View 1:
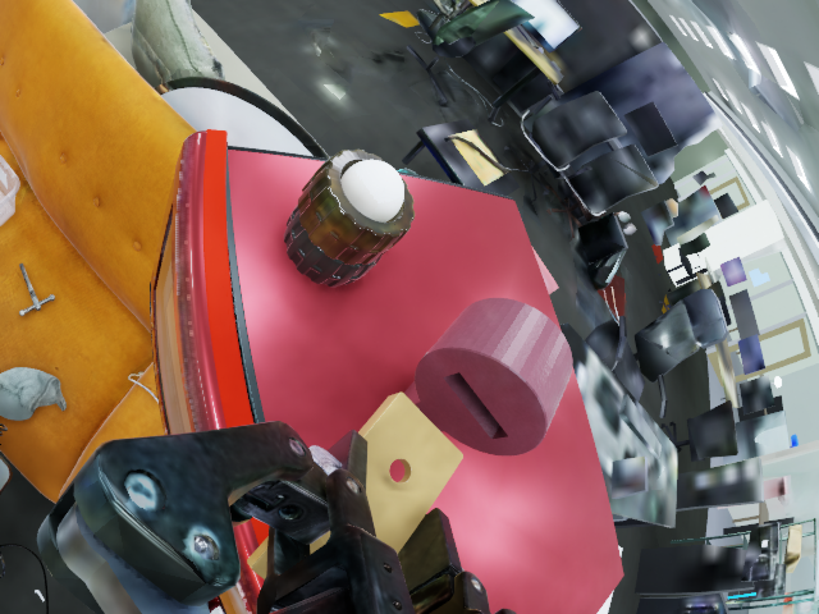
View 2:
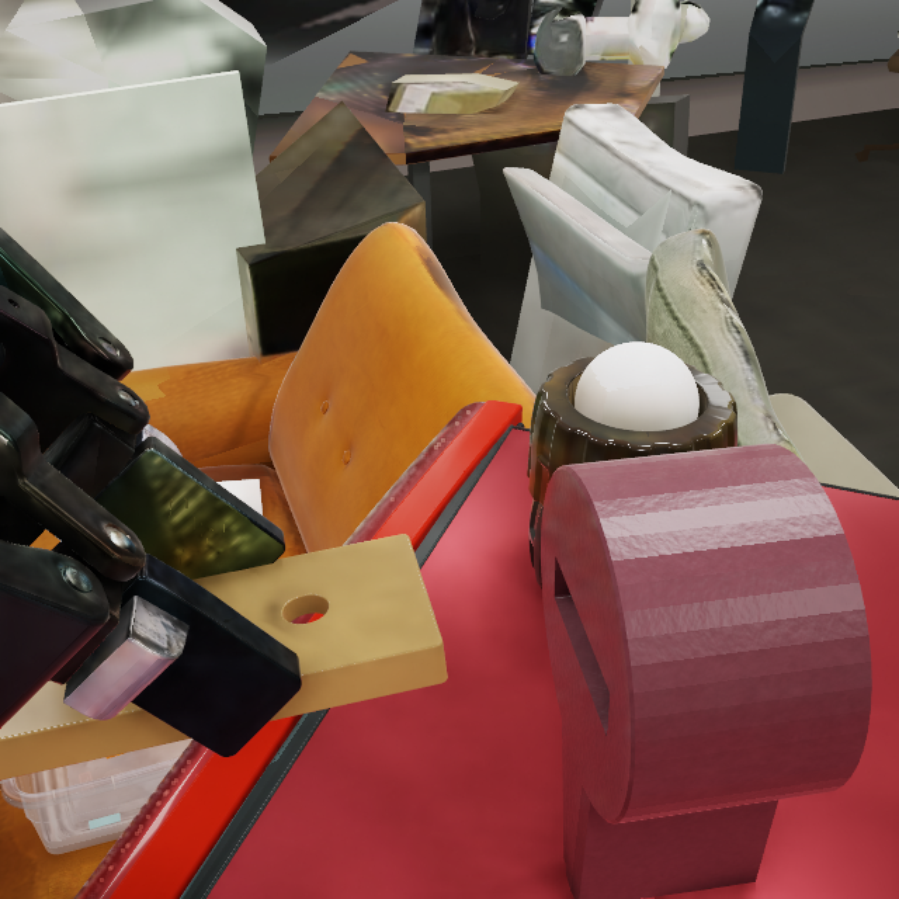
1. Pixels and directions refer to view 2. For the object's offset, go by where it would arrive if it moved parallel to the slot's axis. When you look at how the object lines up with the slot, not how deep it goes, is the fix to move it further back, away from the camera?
No
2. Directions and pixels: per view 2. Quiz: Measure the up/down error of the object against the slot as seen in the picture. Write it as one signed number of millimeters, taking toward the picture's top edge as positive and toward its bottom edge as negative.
+11.2 mm
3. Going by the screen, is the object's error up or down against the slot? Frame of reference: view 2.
The error is up on the screen.
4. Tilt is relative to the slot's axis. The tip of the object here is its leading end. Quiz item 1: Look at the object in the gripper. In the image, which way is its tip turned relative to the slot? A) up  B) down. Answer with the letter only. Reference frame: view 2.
A
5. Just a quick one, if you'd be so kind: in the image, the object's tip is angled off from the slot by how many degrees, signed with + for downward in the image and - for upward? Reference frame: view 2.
-4.9°
